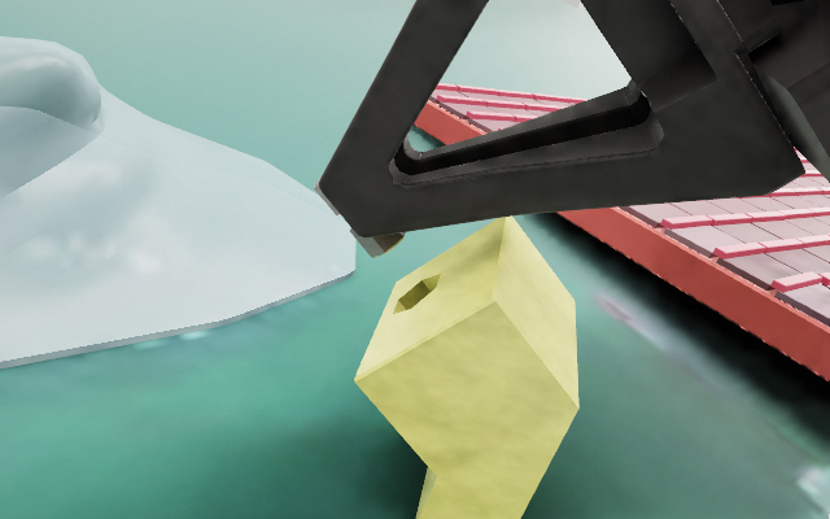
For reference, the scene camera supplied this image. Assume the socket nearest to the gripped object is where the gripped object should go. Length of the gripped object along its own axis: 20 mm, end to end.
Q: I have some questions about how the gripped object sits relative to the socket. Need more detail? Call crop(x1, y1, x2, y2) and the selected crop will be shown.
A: crop(350, 190, 490, 330)
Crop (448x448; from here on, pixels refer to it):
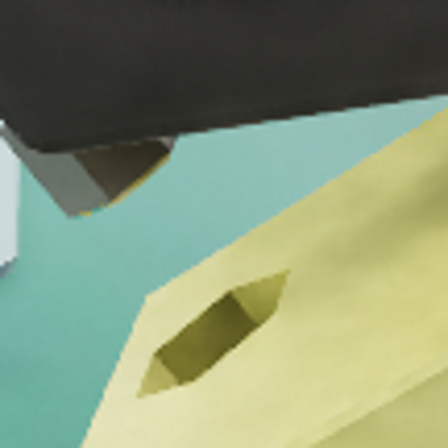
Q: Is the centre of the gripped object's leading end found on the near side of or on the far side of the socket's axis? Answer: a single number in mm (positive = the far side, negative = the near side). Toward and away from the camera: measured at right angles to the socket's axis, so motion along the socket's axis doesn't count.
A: 1.4
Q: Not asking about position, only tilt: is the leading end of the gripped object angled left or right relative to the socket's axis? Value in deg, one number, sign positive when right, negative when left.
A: 0.7
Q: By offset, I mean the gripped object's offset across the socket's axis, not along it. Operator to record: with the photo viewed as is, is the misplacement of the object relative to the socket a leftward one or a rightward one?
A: Rightward
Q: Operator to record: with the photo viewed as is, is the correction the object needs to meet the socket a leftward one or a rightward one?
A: Leftward
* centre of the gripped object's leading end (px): (132, 176)
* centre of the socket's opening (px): (212, 334)
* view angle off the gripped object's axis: 77.5°
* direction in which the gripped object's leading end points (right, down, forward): [0.61, 0.75, 0.25]
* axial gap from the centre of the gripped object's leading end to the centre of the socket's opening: 11.4 mm
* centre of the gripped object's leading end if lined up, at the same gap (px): (106, 203)
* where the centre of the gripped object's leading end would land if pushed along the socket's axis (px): (237, 306)
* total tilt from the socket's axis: 0.8°
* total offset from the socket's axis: 2.8 mm
